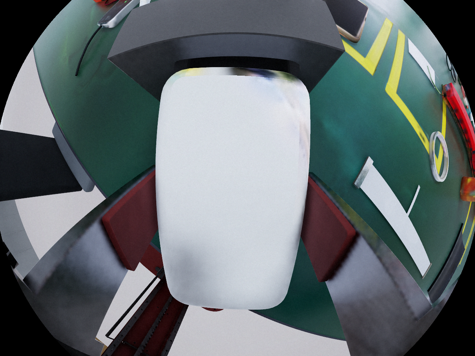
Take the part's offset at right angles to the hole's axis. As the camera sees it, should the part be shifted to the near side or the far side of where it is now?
the far side

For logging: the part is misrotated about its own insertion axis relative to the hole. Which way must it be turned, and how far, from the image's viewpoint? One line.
counterclockwise 2 degrees

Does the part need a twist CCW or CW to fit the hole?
It needs a 2° twist CCW.

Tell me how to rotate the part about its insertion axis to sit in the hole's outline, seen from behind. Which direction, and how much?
Counterclockwise, 2 degrees

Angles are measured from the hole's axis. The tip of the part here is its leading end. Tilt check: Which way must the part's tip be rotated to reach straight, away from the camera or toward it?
The tip must be rotated 4° away from the camera.
